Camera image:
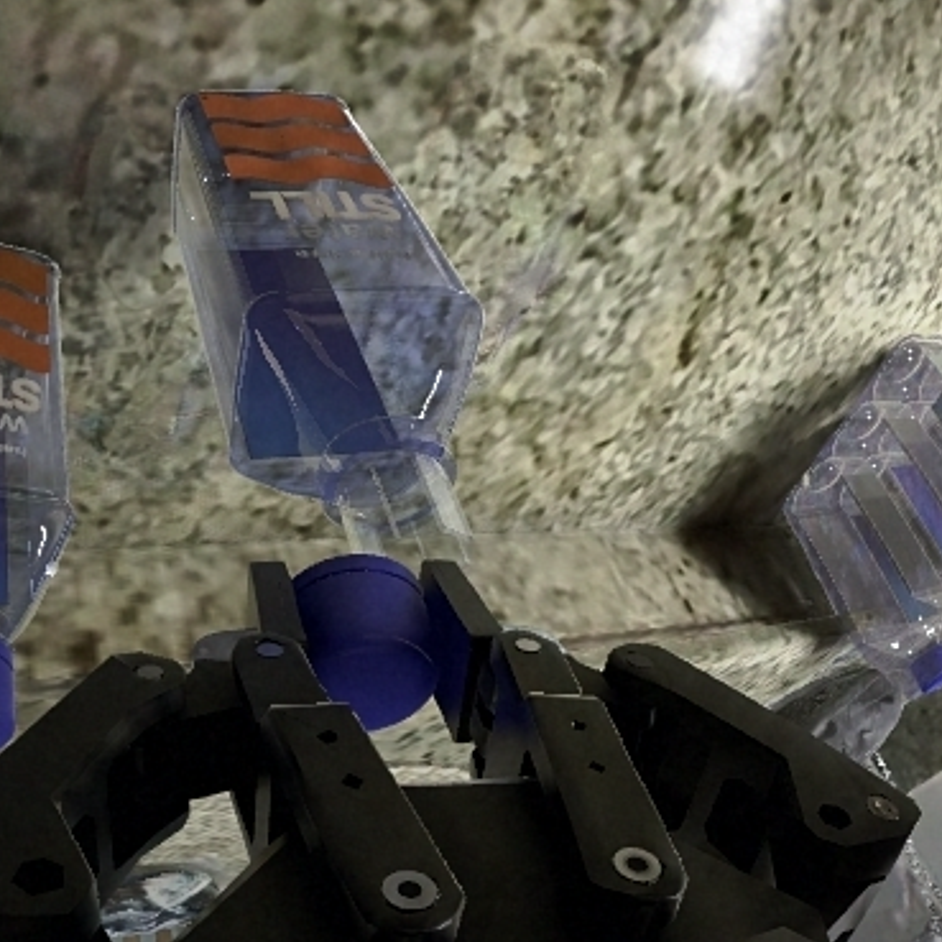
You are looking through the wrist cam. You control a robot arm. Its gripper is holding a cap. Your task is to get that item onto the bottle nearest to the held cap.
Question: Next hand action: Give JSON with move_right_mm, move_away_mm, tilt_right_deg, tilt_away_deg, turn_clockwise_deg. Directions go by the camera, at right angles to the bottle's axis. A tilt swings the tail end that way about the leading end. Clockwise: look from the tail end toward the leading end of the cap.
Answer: {"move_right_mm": 16.8, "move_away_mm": -0.3, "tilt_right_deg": 4, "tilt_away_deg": 14, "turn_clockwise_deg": 0}
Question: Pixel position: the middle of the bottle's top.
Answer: (418, 564)
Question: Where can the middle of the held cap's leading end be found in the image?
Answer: (350, 609)
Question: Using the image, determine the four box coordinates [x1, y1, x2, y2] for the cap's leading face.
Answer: [275, 554, 423, 657]
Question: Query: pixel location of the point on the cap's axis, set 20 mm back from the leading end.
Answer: (362, 683)
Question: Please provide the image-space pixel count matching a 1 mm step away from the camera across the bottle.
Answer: 2.4
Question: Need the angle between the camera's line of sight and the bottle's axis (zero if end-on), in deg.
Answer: 59.6 deg
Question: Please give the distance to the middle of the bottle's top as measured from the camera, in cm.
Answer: 17.7 cm
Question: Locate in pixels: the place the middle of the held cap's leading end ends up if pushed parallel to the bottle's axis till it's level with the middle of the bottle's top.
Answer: (344, 590)
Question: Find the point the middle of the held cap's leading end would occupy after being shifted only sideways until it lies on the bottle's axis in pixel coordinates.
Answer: (425, 583)
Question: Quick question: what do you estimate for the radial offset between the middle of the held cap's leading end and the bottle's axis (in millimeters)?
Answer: 16.8 mm
